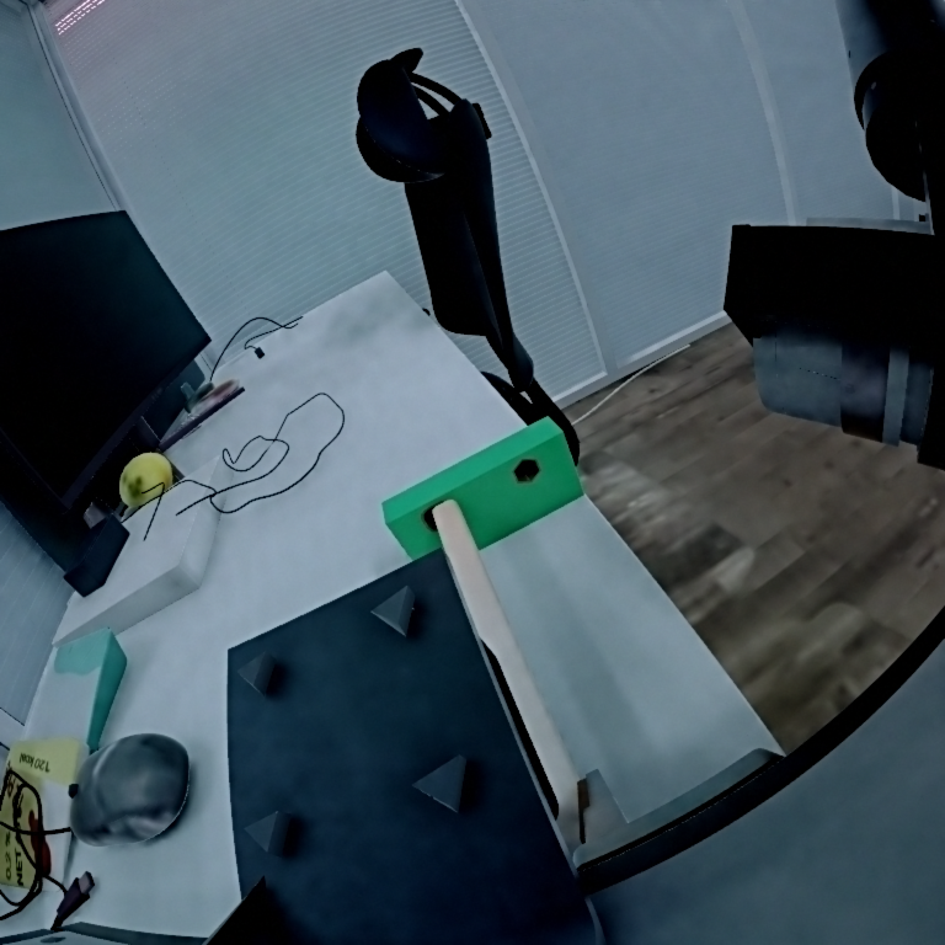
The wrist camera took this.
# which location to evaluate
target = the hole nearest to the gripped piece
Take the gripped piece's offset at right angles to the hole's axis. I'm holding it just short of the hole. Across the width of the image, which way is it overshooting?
To the right.
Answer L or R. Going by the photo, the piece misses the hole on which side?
R
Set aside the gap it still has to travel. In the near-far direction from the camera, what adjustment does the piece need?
Move it farther from the camera.
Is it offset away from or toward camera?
Toward
